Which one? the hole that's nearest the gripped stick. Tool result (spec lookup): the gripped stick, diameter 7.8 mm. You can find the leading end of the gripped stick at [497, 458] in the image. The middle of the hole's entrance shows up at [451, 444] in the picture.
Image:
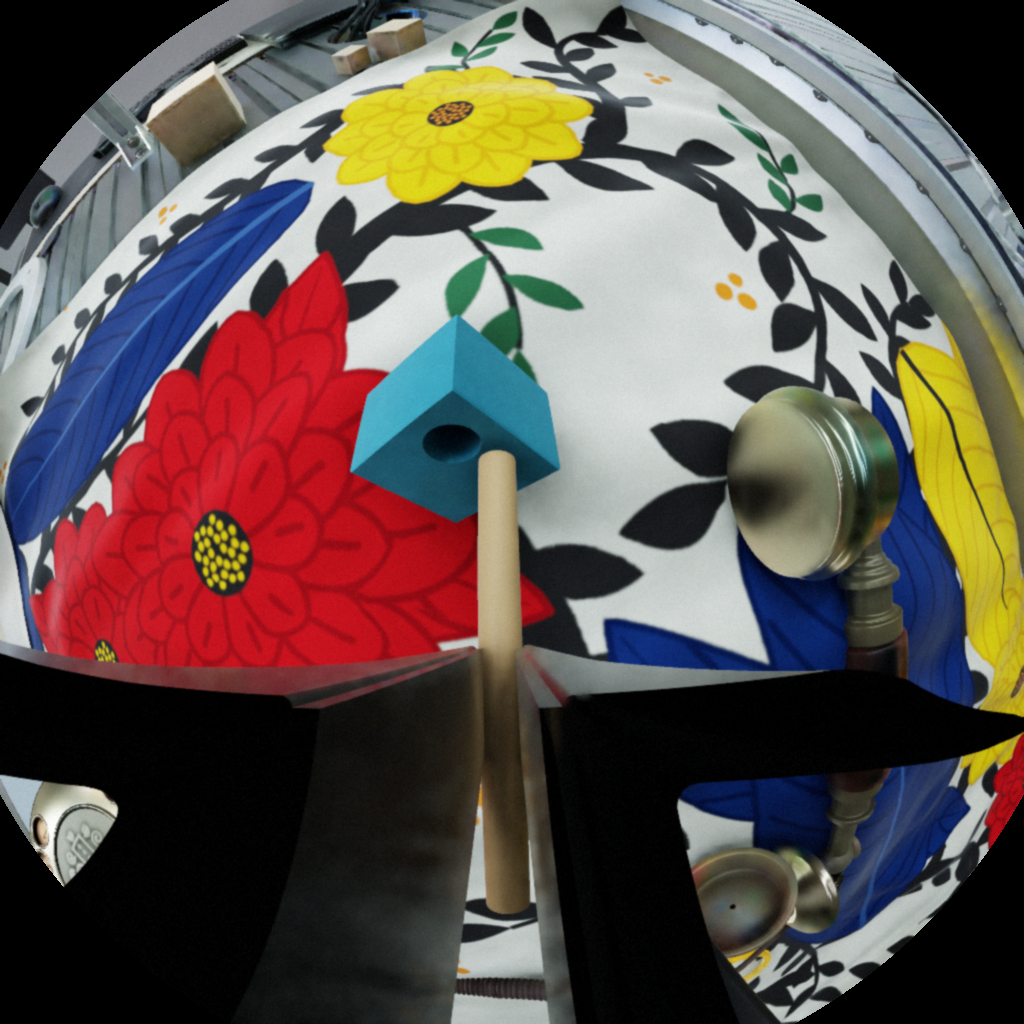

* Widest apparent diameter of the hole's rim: 59 px
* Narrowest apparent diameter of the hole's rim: 39 px
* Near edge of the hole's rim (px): [450, 424]
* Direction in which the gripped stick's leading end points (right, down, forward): [-0.03, -0.91, 0.42]
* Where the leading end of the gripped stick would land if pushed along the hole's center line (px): [496, 452]
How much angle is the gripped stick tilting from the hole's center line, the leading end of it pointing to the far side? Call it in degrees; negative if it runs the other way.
-6
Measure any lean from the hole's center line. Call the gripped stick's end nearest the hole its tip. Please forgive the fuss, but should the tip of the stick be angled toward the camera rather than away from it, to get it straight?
No
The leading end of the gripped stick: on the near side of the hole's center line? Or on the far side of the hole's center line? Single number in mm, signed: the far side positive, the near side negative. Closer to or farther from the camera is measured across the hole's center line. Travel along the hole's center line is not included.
2.7
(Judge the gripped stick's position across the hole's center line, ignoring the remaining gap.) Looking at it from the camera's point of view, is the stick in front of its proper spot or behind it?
behind
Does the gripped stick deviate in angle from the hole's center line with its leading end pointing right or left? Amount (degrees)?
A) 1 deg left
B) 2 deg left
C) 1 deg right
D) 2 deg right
D
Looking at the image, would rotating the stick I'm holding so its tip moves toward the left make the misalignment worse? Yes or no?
No
